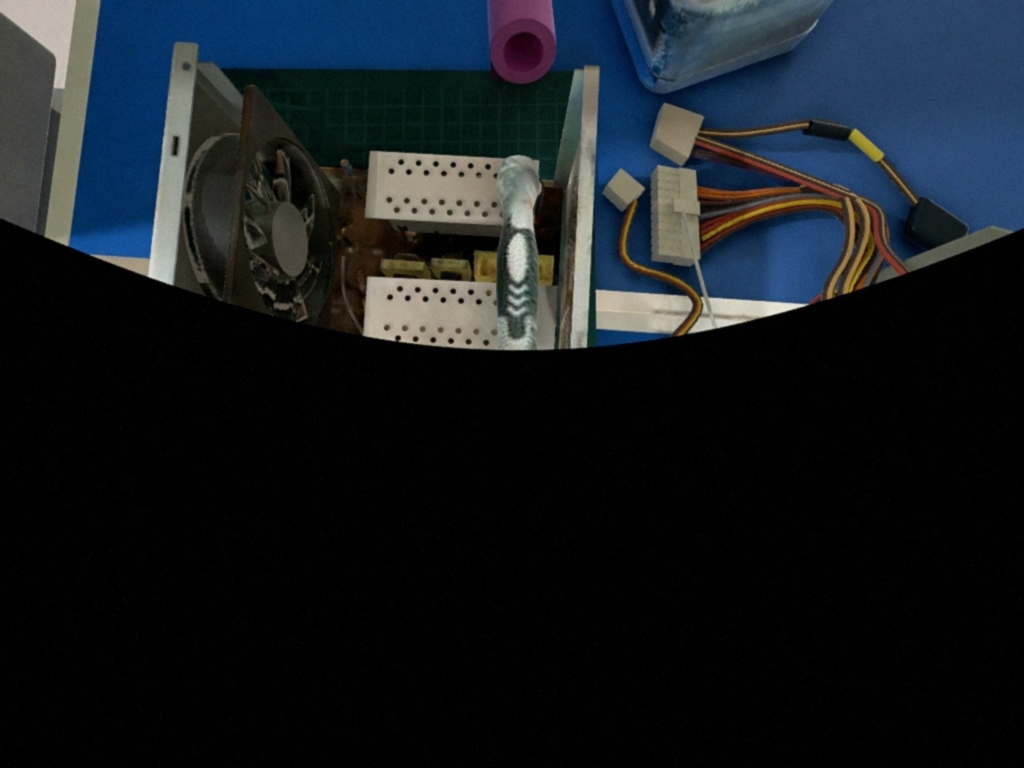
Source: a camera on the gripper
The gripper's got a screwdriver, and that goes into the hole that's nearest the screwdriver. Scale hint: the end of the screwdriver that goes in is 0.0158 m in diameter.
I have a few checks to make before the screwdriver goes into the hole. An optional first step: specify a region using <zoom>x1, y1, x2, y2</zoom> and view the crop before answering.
<zoom>350, 0, 730, 380</zoom>
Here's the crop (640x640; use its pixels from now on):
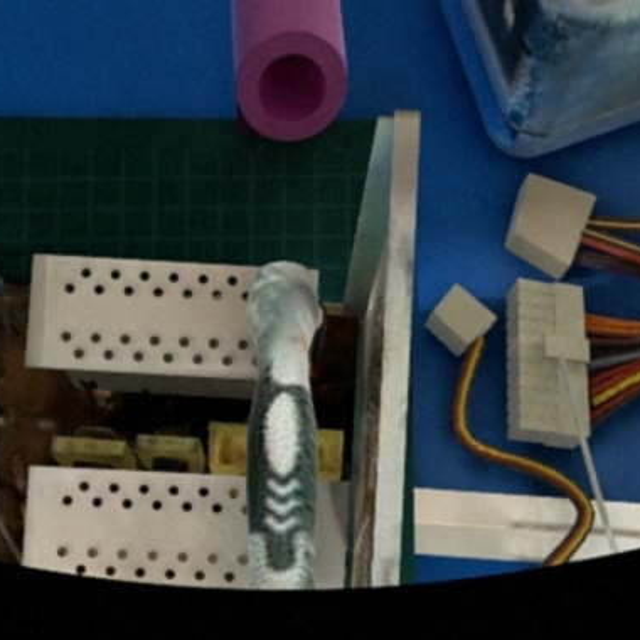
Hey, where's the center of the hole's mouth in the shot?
[291, 89]
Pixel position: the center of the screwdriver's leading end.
[283, 283]
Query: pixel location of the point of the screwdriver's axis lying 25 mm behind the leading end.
[282, 384]
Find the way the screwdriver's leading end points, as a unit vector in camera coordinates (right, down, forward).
[0.01, -0.98, 0.22]
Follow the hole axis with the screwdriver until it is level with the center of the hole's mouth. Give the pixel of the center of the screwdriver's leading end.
[269, 89]
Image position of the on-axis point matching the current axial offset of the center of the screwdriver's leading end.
[307, 283]
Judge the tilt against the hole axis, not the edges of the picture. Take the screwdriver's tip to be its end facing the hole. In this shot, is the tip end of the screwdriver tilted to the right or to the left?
It's tilted to the right.
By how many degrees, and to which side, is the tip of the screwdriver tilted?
4° to the right
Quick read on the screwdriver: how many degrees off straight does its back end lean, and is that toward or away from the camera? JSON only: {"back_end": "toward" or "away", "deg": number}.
{"back_end": "away", "deg": 3}
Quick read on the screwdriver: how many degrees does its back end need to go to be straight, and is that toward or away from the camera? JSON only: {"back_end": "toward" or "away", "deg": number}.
{"back_end": "toward", "deg": 3}
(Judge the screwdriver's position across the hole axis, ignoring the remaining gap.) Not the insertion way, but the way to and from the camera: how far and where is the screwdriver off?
1 mm too close to the camera
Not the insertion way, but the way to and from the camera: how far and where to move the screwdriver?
1 mm farther from the camera
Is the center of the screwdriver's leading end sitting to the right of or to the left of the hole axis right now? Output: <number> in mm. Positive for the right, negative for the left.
-5
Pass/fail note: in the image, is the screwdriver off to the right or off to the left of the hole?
Off to the left
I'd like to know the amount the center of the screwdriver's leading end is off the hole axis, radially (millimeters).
5
